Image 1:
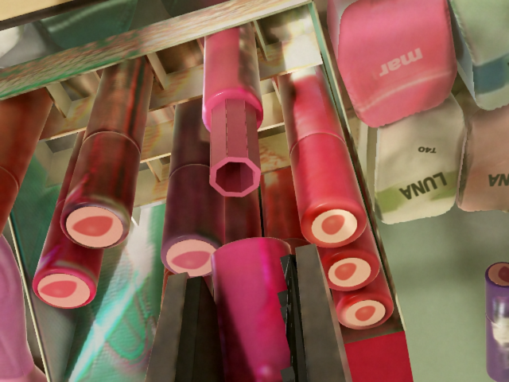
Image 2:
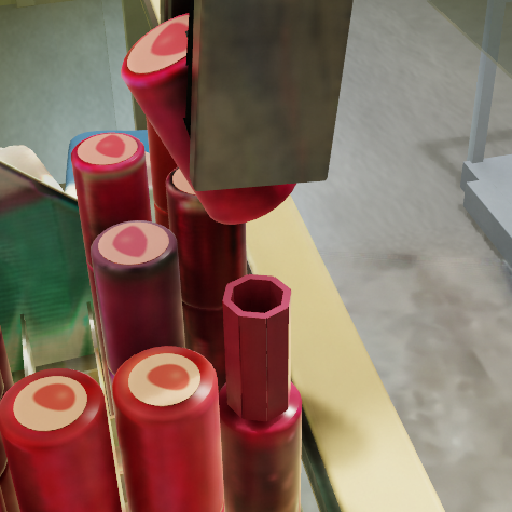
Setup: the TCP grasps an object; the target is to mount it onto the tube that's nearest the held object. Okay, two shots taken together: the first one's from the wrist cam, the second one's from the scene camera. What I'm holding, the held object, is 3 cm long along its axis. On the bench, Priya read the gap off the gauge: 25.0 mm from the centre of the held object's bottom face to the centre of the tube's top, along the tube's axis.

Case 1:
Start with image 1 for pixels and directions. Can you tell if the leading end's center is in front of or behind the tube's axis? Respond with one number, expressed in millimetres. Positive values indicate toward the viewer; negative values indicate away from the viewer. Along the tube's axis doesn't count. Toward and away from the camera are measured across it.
0

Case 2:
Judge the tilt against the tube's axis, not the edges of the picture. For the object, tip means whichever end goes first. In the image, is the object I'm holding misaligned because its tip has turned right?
No

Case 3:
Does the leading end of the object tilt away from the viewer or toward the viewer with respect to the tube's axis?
Toward

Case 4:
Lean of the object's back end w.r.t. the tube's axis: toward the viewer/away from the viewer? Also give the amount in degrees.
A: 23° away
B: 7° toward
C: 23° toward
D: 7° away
A

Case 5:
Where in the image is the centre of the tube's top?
(234, 177)

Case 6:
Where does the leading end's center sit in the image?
(250, 252)

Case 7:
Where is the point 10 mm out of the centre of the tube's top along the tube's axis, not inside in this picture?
(235, 204)

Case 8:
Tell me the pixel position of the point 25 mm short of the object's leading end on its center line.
(268, 373)

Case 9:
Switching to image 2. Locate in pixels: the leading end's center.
(252, 188)

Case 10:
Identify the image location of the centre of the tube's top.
(256, 295)

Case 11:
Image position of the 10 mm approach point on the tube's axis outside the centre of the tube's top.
(255, 251)

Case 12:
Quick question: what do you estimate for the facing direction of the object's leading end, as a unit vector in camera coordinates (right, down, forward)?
[0.45, 0.70, 0.55]

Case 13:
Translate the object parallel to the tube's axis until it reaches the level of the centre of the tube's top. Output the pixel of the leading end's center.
(255, 304)

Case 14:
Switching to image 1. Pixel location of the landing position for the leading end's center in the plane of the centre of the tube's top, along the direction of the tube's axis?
(245, 177)

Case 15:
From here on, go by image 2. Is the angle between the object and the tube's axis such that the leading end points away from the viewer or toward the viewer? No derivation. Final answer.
Away
